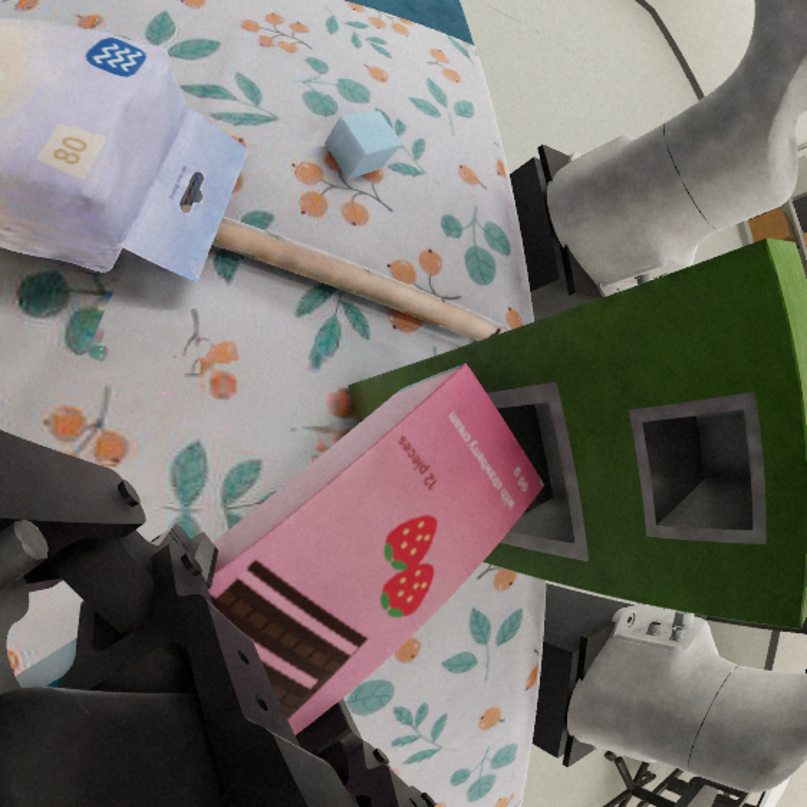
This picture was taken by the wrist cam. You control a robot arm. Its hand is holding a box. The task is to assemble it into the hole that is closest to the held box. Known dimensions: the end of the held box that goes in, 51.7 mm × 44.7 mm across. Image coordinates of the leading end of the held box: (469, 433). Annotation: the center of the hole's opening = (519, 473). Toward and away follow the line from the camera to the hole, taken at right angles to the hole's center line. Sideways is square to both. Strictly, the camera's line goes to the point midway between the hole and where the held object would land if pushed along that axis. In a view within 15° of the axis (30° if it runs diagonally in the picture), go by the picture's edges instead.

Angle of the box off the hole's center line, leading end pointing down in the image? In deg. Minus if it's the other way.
-22

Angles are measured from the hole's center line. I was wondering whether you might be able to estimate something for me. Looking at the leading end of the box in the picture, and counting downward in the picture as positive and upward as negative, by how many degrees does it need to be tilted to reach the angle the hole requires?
+22°

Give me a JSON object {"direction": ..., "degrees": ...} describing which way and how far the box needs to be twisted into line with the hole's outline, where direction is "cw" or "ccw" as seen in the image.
{"direction": "cw", "degrees": 4}

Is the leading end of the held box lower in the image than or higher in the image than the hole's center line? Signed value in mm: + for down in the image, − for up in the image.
-21.3

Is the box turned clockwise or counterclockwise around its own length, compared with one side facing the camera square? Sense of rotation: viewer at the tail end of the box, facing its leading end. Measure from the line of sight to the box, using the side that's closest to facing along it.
Clockwise
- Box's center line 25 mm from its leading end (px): (425, 476)
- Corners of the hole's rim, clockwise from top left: (469, 412), (548, 400), (574, 543), (494, 529)
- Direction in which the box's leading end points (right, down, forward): [0.73, -0.52, 0.44]
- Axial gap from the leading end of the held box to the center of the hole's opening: 15.5 mm
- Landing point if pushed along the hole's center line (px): (500, 421)
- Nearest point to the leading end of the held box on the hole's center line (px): (489, 487)
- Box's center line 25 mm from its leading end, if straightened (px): (412, 452)
